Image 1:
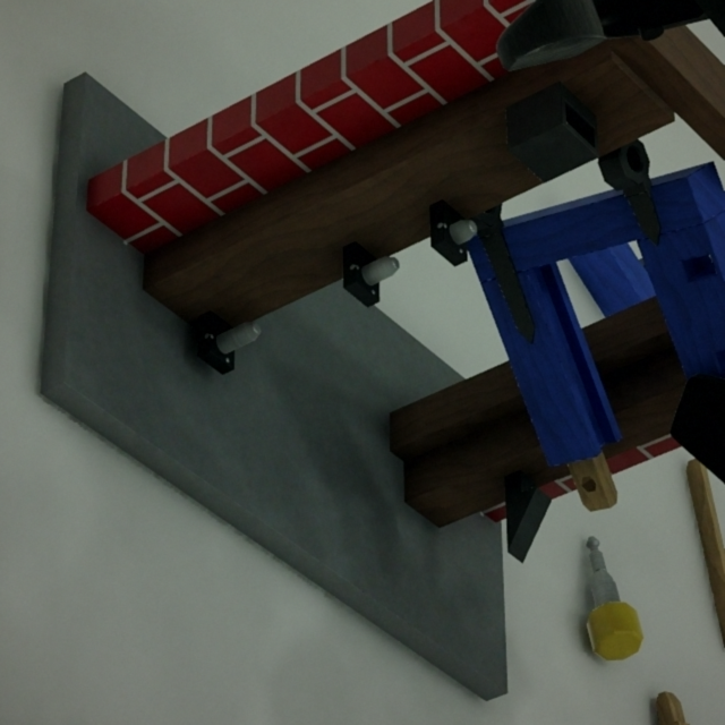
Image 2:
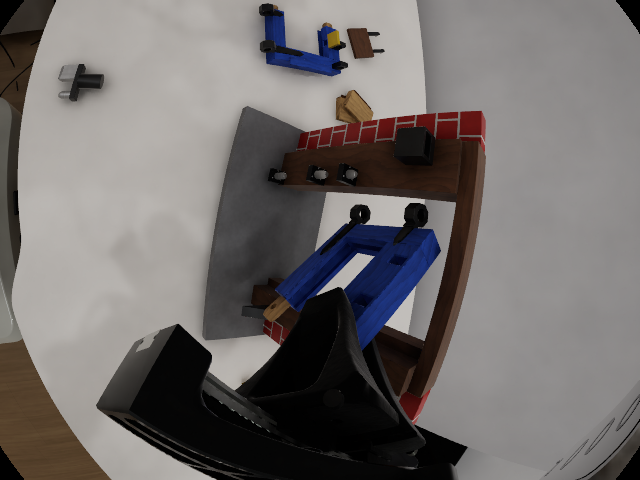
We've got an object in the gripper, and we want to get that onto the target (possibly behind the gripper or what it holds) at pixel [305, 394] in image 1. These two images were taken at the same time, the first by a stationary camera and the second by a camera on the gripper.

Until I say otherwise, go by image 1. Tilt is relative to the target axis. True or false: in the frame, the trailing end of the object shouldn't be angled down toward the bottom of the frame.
True

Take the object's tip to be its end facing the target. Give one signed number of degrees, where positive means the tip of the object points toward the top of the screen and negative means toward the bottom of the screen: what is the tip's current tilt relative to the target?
8.0

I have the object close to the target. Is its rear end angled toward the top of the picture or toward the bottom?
Bottom

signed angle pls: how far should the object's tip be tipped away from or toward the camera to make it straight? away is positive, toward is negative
-11.3°

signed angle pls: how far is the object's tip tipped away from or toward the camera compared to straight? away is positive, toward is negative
+11.3°

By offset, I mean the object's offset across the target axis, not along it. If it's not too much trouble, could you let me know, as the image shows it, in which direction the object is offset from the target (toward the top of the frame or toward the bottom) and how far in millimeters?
Toward the bottom of the frame, 13 mm

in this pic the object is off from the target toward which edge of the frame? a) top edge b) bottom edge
b

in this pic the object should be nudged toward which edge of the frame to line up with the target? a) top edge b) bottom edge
a

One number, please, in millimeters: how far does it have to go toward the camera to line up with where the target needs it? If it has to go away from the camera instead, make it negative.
+4 mm

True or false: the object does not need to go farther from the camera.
True
